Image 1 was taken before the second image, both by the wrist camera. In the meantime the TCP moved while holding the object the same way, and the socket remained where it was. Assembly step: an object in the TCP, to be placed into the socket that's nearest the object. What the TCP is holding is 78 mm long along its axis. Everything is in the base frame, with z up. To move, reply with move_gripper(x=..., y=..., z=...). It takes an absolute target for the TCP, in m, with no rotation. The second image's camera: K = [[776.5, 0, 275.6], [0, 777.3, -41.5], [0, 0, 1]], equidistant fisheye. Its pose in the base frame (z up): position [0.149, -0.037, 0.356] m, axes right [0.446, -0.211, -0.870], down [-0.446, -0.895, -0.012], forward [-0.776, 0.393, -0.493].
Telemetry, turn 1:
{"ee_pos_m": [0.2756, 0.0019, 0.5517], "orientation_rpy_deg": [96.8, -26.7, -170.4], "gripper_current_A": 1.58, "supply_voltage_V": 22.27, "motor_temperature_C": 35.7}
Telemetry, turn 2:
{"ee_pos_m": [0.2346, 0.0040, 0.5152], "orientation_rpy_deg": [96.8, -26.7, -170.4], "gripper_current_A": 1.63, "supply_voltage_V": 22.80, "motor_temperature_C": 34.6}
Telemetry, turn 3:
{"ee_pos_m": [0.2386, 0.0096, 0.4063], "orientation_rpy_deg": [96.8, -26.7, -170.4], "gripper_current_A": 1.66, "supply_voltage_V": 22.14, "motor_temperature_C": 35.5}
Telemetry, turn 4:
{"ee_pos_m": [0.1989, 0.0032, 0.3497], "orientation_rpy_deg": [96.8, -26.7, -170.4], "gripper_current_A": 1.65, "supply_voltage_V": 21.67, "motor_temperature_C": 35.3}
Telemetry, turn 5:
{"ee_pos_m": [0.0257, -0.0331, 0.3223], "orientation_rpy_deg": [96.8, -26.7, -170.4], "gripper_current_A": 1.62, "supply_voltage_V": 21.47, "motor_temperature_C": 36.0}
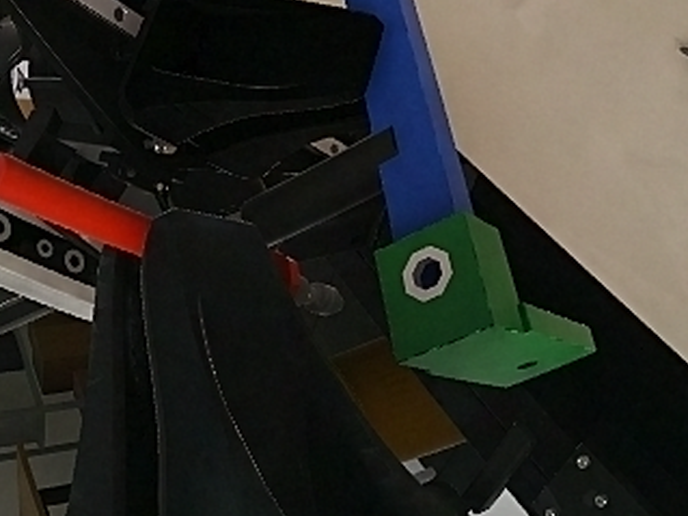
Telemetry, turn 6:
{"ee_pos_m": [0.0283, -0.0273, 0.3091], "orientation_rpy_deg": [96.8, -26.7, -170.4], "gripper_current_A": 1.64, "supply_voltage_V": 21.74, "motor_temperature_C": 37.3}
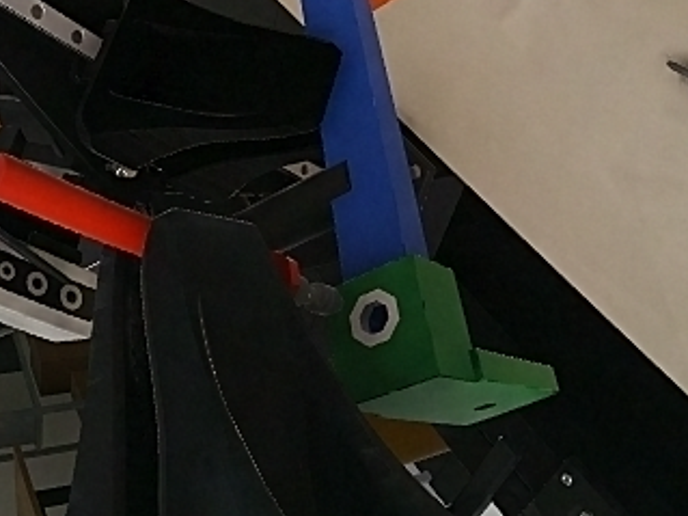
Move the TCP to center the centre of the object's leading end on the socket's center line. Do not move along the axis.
move_gripper(x=0.0348, y=-0.0304, z=0.3075)
